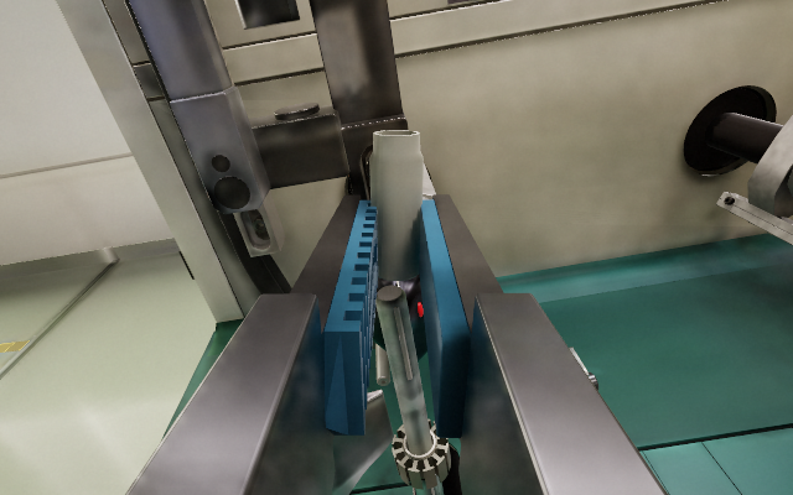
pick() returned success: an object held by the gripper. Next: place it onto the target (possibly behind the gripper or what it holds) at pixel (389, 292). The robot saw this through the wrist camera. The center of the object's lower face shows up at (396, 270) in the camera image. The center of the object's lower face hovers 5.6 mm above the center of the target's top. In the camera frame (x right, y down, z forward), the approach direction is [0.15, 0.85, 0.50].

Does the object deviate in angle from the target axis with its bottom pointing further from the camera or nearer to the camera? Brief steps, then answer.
If it were straight, the object would be seen about 57° from end-on
It's seen about 64° from end-on
Its back end leans 64 - 57 = 7° further from the camera, so its bottom points nearer to the camera
Answer: Nearer

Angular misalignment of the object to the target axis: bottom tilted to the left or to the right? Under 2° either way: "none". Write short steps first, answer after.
Bottom at (396, 270)
30 mm back along its center line: (396, 135)
If it were straight, that would be at (372, 141)
The difference has a component of 25.1 px to the right
At about 5.14 px/mm, that's 25.1 / 5.14 = 4.9 mm
Its back end leans asin(4.9 / 30) = 9° that way, so its bottom points to the left
Answer: Left

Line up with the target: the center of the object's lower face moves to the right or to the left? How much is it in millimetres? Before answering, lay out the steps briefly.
Bottom at (396, 270), target at (389, 292)
Gap along the axis ≈ 5.6 mm
Pushed straight on, it lands at (400, 290)
Its miss has a component of 11.1 px to the right
Scale that way ≈ 4.26 px/mm
Offset = 11.1 / 4.26 = 2.6 mm
Answer: 2.6 mm left

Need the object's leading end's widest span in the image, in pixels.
48

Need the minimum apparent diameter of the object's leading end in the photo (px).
21

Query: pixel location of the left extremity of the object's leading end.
(372, 272)

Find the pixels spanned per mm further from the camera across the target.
2.5

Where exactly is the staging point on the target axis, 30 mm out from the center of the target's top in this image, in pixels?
(364, 171)

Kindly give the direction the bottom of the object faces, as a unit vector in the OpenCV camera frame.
[0.00, 0.92, 0.39]

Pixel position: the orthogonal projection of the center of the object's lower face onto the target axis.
(385, 273)
